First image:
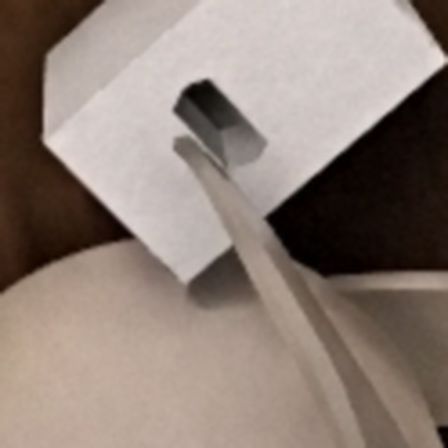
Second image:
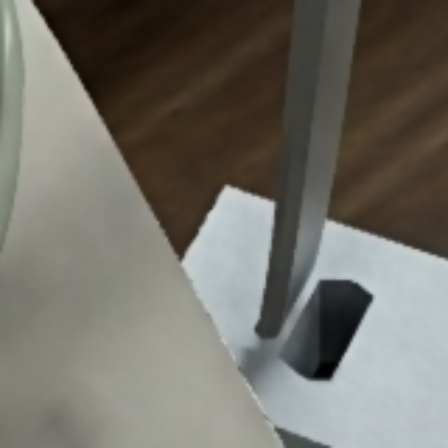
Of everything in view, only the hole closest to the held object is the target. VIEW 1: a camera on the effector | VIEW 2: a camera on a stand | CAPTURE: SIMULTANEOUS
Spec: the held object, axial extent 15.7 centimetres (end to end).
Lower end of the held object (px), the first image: [202, 163]
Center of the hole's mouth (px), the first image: [219, 125]
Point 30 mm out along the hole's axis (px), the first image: [240, 211]
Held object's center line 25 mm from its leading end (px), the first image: [239, 227]
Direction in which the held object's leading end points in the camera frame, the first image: [-0.13, -0.33, 0.93]
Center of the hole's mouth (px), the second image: [325, 328]
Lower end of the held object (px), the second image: [282, 304]
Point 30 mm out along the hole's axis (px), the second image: [325, 140]
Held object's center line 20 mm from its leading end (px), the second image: [297, 193]
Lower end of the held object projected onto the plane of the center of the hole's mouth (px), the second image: [283, 323]
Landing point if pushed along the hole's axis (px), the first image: [201, 154]

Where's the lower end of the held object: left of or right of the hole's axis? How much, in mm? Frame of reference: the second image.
4.2 mm left

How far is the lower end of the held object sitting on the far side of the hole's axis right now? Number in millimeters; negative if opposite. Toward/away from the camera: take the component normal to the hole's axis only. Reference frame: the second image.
0.6

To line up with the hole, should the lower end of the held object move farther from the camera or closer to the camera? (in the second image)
Closer

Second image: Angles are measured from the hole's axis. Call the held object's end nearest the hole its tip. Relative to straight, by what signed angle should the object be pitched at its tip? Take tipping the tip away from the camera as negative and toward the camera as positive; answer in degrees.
+4°

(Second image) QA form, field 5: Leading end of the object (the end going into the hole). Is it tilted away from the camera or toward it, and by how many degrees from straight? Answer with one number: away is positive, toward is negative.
4°

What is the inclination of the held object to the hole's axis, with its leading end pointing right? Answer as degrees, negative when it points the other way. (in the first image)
-6

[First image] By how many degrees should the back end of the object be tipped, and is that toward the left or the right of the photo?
6°, toward the left.
